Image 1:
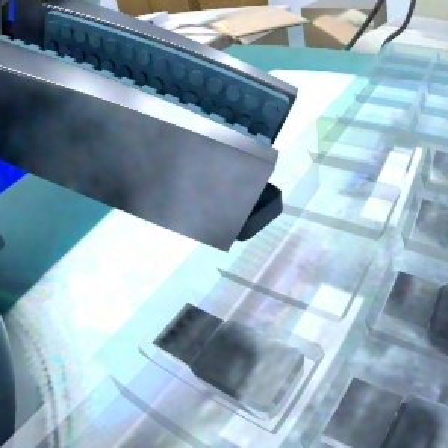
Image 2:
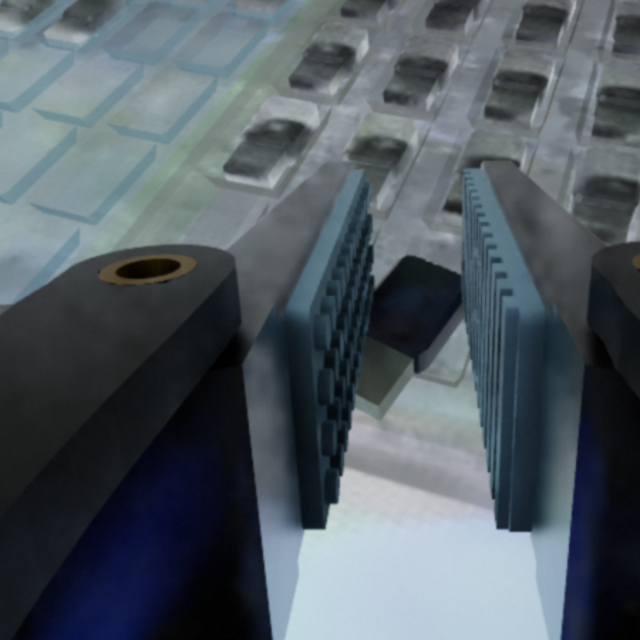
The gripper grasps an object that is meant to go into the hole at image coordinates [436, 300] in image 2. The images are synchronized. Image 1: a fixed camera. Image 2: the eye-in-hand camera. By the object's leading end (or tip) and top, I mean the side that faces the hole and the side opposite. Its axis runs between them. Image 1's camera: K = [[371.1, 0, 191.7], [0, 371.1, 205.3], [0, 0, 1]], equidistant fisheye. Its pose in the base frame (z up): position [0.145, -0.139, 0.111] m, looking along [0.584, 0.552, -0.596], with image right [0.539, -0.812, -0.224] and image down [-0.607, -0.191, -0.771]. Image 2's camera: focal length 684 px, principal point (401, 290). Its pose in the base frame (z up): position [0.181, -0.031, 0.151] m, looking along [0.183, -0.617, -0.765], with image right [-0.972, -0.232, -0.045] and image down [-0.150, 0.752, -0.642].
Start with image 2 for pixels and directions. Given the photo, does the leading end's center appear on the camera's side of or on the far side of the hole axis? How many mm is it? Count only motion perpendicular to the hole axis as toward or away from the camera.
camera's side, 17.5 mm

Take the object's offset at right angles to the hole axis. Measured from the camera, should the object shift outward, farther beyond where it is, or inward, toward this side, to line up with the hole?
Outward

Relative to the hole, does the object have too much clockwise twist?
Yes.

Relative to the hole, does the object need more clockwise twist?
No.
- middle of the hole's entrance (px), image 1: (292, 259)
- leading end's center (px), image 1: (222, 204)
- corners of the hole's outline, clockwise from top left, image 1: (252, 215), (375, 253), (344, 318), (209, 264)
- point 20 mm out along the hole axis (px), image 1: (287, 190)
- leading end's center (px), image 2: (397, 344)
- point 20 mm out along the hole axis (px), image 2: (435, 227)
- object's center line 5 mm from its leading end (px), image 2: (396, 326)
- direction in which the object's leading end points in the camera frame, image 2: [0.04, 0.65, 0.76]
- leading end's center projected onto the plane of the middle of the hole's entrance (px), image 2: (400, 376)
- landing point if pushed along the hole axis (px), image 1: (229, 233)

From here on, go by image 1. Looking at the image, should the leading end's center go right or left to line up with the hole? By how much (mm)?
right, 14.5 mm

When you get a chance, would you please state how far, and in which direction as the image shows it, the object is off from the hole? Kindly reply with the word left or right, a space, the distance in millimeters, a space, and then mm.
left 14.5 mm
